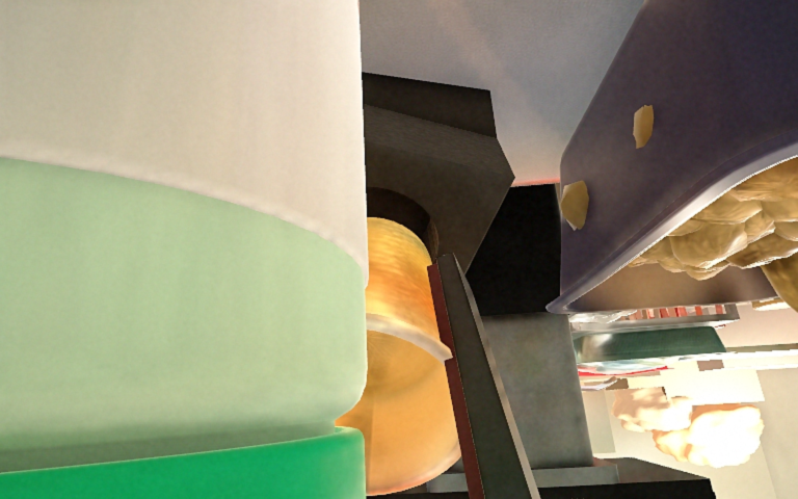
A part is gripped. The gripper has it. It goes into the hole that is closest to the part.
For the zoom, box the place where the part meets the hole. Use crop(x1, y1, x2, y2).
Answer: crop(190, 39, 650, 499)
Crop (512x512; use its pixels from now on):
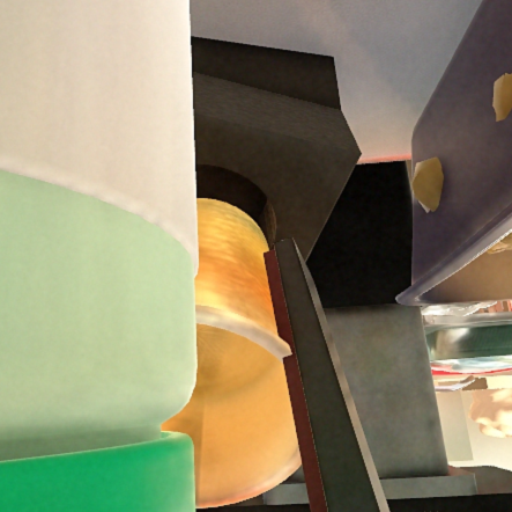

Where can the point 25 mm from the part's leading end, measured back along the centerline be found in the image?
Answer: [196, 299]

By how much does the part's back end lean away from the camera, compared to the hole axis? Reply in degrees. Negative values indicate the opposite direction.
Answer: -12

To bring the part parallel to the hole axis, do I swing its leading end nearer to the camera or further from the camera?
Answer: nearer

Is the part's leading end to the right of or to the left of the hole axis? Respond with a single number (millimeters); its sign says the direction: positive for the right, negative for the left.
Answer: 1.8

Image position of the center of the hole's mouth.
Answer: [197, 232]

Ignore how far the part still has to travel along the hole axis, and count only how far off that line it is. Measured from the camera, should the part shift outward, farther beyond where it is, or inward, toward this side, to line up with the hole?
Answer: Inward

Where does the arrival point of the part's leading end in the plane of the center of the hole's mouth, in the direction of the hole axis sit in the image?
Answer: [202, 242]

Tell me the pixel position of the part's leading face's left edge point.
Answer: [136, 254]

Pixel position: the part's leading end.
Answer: [202, 256]

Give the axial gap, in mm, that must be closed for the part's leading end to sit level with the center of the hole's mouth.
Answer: 7.3 mm

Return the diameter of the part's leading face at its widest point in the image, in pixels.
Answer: 132

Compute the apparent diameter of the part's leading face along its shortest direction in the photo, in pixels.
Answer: 113

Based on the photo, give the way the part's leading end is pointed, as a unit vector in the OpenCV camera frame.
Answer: [0.01, -0.47, 0.88]

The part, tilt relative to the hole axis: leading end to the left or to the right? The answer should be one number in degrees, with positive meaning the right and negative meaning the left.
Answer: 4
